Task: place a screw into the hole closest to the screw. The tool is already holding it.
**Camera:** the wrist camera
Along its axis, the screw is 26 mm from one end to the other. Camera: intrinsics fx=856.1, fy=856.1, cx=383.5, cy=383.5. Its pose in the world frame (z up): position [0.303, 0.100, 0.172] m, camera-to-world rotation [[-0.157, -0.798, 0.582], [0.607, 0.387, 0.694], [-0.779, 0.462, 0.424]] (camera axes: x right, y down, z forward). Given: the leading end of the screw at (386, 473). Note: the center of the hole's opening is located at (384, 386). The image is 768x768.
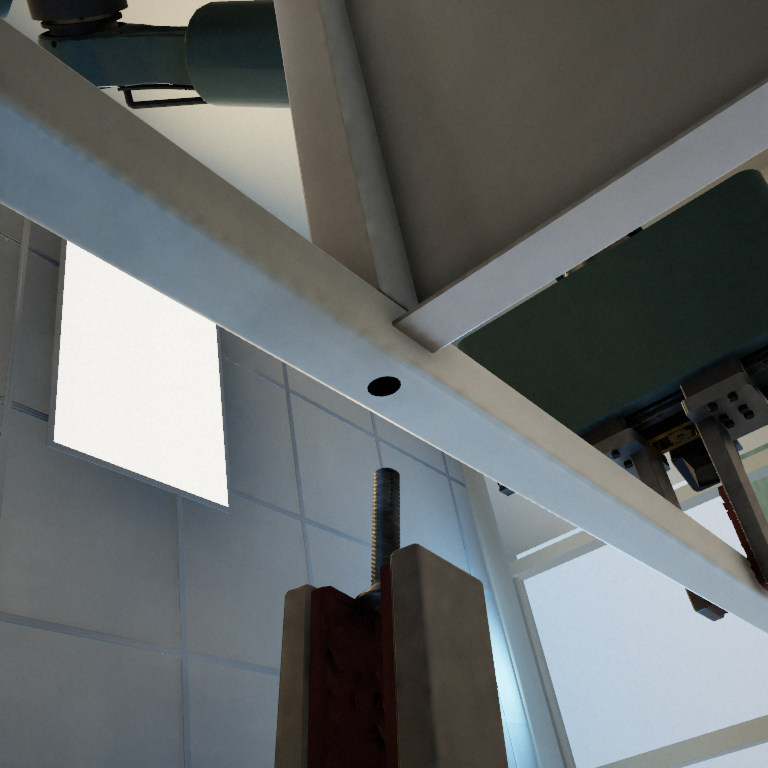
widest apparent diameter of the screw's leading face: 27 px
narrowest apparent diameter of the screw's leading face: 15 px
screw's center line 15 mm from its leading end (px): (385, 547)
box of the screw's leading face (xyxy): [373, 465, 399, 480]
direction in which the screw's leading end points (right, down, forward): [0.01, -0.76, 0.65]
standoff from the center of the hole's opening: 17.4 mm
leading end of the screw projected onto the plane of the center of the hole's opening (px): (371, 393)
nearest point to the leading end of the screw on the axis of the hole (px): (399, 465)
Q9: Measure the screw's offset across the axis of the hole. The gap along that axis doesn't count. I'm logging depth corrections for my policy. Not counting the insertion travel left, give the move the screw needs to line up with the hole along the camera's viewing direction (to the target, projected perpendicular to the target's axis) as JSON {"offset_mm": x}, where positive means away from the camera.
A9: {"offset_mm": -1.7}
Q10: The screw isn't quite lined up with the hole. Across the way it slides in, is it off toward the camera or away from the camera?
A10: away
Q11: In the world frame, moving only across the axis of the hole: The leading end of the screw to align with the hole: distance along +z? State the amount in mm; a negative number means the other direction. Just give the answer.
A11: -3.1
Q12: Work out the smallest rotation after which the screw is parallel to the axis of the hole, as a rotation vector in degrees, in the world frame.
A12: [0, -5, -9]
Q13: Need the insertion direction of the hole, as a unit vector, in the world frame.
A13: [1.00, 0.00, 0.00]
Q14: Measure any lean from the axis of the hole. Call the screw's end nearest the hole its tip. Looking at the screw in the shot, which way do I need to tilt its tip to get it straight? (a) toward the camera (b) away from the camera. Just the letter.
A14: a
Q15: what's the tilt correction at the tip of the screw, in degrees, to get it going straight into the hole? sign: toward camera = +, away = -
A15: +5°
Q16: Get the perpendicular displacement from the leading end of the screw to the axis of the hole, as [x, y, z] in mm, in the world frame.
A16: [0.0, 0.0, -3.1]
